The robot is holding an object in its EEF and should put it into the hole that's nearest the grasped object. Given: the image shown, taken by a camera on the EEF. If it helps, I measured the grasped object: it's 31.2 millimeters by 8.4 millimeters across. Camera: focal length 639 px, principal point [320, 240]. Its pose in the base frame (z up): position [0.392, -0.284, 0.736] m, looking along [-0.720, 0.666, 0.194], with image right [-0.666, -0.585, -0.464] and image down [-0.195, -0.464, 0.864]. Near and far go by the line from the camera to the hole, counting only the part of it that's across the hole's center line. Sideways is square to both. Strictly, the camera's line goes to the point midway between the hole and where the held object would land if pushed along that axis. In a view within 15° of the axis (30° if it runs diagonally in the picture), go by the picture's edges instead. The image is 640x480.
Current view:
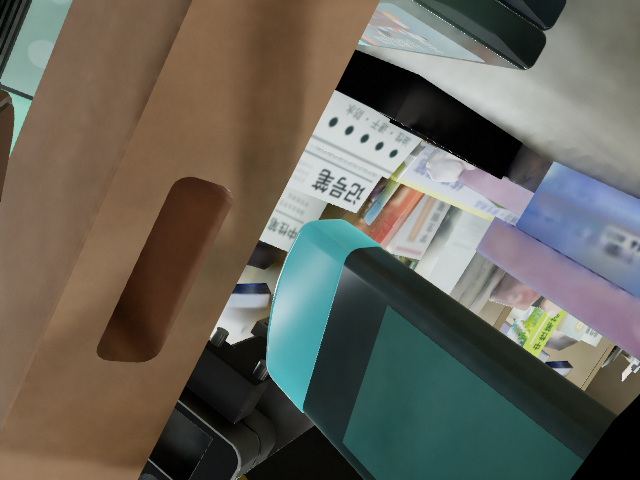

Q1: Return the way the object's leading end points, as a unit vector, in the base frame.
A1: [-0.01, 1.00, 0.01]

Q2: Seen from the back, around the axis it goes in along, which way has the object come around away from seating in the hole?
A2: Counterclockwise

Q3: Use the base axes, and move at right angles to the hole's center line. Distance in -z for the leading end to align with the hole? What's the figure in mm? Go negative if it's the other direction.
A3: -6.8

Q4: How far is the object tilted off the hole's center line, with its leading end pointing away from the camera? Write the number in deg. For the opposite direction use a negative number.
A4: 1

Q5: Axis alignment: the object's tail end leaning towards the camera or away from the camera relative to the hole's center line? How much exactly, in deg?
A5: towards, 1°

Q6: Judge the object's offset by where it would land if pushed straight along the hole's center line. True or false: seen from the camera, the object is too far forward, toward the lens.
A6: False

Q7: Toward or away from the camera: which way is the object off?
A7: Away from the camera

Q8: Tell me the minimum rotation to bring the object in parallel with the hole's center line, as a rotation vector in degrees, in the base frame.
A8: [-1, 0, -1]

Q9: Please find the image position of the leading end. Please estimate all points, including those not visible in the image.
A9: [290, 286]

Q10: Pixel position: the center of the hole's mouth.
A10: [165, 274]

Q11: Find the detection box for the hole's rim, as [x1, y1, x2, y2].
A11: [90, 171, 238, 363]

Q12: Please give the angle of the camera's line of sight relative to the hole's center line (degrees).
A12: 41°

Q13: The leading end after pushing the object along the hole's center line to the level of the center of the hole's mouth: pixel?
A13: [258, 257]
